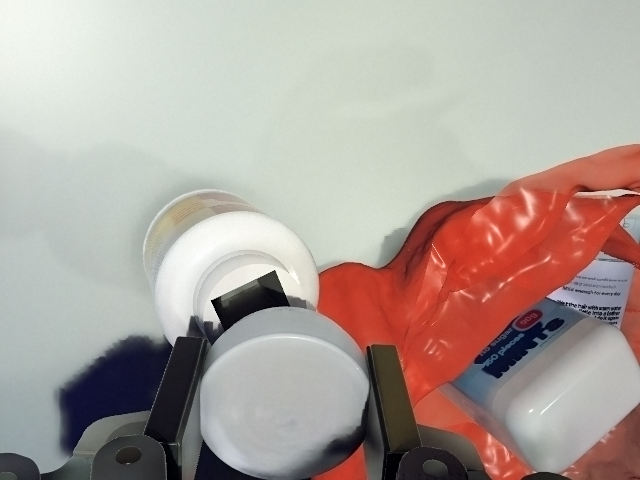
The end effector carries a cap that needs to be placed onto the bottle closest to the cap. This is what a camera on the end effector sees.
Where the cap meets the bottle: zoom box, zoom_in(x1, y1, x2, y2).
zoom_in(90, 140, 430, 480)
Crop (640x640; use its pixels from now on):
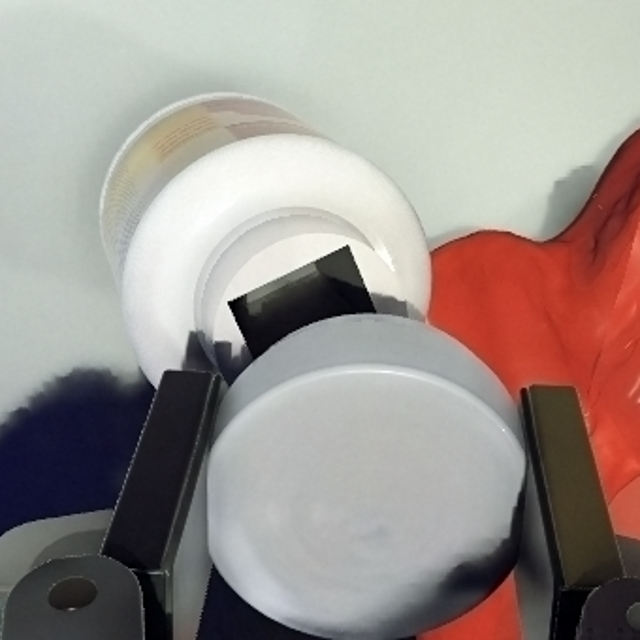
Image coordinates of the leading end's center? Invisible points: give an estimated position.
(368, 436)
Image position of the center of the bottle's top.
(313, 329)
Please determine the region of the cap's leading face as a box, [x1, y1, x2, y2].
[228, 313, 507, 548]
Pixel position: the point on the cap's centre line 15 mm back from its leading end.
(367, 510)
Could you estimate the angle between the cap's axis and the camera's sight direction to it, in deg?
34 degrees
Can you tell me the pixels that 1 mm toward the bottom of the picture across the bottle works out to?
6.0
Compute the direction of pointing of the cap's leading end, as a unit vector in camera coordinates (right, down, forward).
[-0.04, -0.38, 0.92]
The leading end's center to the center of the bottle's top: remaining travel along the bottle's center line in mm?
37.6 mm
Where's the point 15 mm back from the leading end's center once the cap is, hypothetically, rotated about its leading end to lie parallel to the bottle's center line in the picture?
(403, 486)
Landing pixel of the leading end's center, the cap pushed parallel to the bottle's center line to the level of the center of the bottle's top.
(302, 343)
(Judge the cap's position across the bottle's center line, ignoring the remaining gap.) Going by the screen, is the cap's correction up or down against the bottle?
The correction is up on the screen.
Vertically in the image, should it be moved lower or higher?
Higher
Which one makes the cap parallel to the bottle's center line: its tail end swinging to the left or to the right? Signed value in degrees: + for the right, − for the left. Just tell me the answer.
16
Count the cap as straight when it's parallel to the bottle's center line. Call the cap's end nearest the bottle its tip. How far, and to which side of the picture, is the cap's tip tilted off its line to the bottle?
16° to the right
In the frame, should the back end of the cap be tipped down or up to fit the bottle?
up
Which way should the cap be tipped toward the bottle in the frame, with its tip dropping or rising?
dropping
